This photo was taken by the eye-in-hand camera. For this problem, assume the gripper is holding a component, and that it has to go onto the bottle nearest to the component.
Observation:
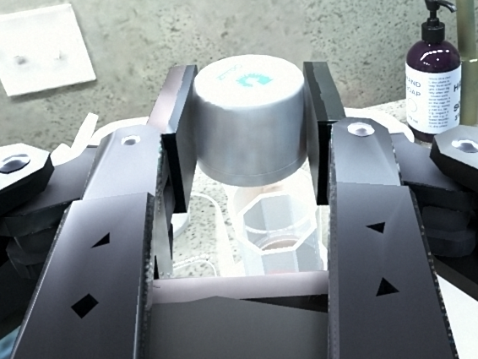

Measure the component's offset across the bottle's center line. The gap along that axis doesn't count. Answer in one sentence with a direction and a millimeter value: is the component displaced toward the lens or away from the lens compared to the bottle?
It is displaced 3.8 mm toward the lens.
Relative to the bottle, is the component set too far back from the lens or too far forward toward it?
Too far forward toward the lens, 3.8 mm.
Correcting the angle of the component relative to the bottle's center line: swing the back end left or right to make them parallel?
left
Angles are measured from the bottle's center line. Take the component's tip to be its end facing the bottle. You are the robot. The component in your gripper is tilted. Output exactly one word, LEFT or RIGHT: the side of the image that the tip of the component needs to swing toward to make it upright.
RIGHT
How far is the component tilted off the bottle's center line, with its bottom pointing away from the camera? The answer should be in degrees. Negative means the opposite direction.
+1.4
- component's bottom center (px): (252, 148)
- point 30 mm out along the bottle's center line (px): (263, 144)
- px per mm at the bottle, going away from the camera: 2.3
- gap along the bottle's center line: 32.3 mm
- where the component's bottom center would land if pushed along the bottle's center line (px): (268, 231)
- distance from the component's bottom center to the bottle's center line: 5.0 mm
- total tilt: 6.5°
